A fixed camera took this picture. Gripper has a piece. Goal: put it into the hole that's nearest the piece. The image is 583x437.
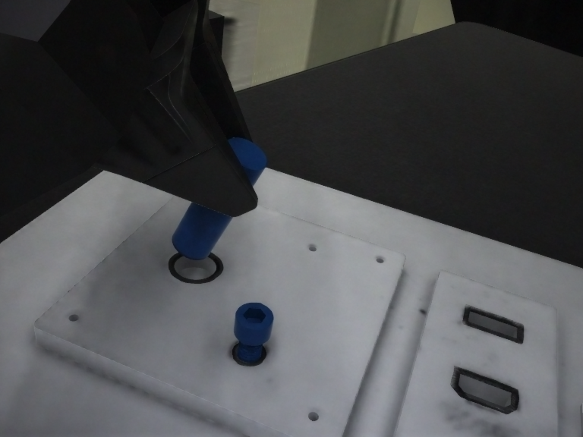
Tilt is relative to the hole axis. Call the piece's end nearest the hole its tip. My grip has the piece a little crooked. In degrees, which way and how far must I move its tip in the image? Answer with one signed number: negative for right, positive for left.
-20°
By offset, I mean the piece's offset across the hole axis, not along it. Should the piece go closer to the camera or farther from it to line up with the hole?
Farther
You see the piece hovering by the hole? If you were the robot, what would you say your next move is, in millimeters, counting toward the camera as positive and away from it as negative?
-3.0 mm
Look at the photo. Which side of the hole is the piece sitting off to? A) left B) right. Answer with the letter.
A
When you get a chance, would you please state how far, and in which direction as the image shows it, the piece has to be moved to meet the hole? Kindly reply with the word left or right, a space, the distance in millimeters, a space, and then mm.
right 2.2 mm
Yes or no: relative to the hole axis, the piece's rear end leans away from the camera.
no
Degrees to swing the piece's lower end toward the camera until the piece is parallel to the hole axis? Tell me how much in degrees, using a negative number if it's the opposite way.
8
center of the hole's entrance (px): [195, 265]
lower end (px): [190, 244]
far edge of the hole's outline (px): [196, 252]
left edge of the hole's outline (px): [173, 264]
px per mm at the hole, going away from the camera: 1.6
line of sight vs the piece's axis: 47°
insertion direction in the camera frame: [-0.14, 0.81, 0.57]
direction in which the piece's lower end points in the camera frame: [-0.48, 0.66, 0.57]
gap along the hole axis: 13.0 mm
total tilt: 22°
